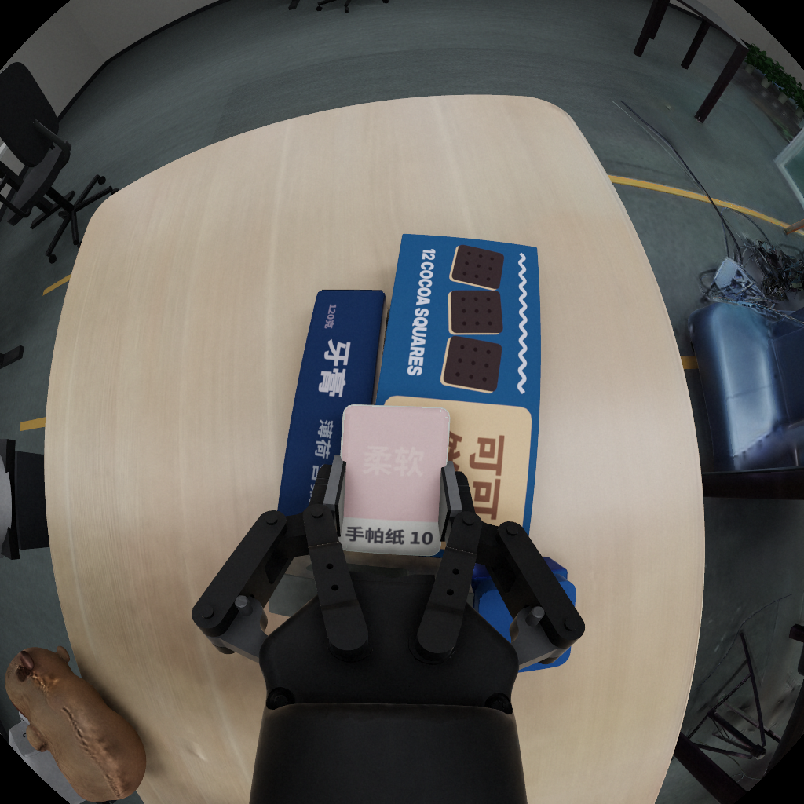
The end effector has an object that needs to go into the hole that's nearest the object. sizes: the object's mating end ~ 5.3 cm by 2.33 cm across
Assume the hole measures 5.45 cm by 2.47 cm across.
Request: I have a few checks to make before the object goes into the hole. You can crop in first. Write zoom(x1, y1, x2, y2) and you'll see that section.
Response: zoom(260, 370, 540, 650)
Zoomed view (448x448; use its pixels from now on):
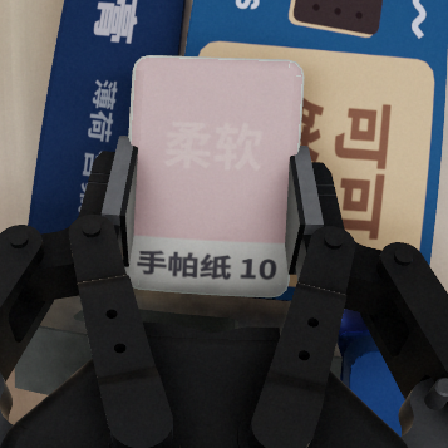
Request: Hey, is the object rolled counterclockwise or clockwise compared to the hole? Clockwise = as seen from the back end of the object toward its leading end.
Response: Counterclockwise
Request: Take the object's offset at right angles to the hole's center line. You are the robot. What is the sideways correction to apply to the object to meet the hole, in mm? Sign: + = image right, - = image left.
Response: -15.1 mm
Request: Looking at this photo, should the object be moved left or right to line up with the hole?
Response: It should be moved left.
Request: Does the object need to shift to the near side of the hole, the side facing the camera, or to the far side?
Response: far
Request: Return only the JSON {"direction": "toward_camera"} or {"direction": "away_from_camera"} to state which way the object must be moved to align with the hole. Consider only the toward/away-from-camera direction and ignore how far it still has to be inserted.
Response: {"direction": "away_from_camera"}
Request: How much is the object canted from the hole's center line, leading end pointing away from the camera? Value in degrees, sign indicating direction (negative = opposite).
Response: -1.2
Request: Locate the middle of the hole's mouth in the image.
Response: [157, 320]
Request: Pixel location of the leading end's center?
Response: [204, 289]
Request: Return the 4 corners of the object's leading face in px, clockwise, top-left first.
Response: [133, 278], [274, 287], [283, 300], [125, 290]
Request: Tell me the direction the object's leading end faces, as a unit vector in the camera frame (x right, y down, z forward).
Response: [-0.07, 0.98, -0.20]
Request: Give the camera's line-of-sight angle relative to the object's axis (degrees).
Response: 77.9°
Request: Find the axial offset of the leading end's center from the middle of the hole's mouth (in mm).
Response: 13.2 mm
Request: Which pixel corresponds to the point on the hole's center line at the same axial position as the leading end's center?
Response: [158, 284]
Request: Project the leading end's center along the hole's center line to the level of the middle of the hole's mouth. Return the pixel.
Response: [202, 327]
